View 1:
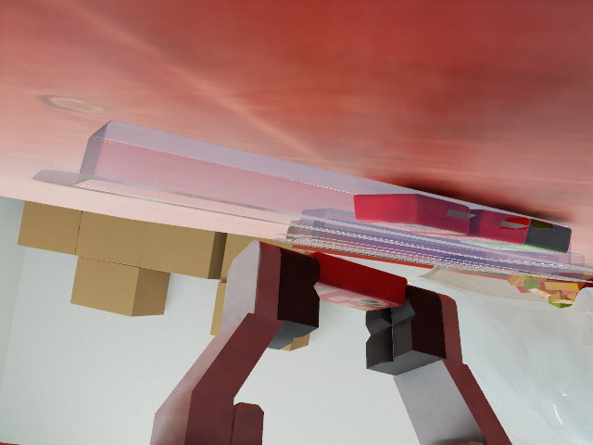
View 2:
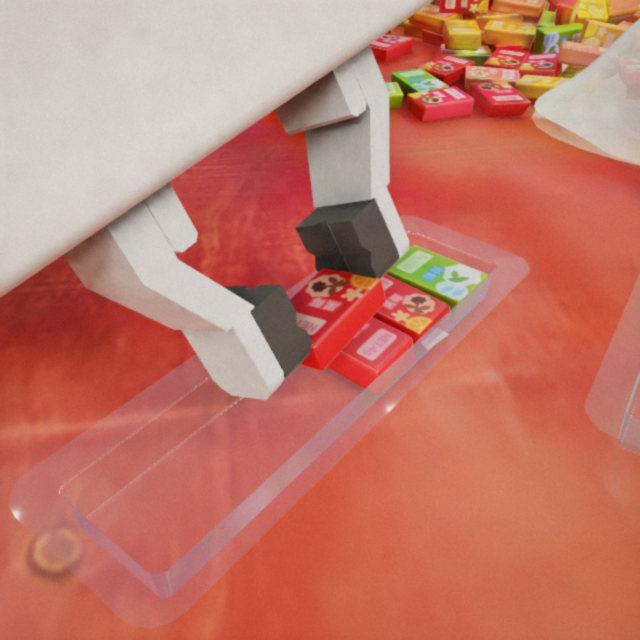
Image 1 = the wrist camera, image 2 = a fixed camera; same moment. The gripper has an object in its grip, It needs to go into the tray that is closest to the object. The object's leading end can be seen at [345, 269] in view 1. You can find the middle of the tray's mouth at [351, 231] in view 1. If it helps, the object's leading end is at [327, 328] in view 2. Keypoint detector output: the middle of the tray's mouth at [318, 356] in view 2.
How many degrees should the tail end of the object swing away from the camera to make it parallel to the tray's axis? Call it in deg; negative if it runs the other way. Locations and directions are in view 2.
-2

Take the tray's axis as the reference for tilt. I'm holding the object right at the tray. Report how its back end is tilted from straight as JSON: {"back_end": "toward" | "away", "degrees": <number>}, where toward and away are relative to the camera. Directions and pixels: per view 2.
{"back_end": "away", "degrees": 2}

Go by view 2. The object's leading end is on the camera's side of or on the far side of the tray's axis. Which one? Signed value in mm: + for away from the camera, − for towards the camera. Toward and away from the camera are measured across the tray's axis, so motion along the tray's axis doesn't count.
-0.4

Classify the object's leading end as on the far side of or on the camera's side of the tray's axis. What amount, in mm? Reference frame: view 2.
camera's side, 0.4 mm

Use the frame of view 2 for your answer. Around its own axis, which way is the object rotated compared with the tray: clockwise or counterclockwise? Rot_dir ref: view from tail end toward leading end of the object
counterclockwise

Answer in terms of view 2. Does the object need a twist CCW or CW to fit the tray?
It needs a 2° twist CW.

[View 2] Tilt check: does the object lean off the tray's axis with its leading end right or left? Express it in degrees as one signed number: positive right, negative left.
15

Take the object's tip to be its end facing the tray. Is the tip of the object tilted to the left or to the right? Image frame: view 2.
The tip is tilted to the right.

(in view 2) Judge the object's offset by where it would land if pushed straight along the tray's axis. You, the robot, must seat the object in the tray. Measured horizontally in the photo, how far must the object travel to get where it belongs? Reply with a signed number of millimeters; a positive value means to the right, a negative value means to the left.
-1.8 mm

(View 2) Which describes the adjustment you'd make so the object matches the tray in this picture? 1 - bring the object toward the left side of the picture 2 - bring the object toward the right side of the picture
1
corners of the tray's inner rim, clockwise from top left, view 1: [73, 185], [93, 179], [576, 268], [492, 259]
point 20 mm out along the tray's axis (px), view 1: [339, 316]
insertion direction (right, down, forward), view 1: [0.15, -0.99, 0.05]
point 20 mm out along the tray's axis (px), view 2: [319, 287]
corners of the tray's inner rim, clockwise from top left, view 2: [56, 490], [410, 230], [498, 265], [157, 580]
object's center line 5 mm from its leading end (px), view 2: [321, 310]
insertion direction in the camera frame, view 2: [-0.01, 0.78, 0.63]
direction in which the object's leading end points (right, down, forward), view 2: [0.25, 0.78, 0.58]
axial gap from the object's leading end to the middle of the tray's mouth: 9.0 mm
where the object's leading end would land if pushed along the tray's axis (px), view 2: [326, 358]
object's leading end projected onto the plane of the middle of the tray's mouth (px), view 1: [350, 231]

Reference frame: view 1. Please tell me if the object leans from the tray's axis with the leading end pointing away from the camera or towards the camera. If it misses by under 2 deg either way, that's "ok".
away

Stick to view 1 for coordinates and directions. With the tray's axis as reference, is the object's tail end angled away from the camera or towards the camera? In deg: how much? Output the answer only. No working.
towards, 15 deg
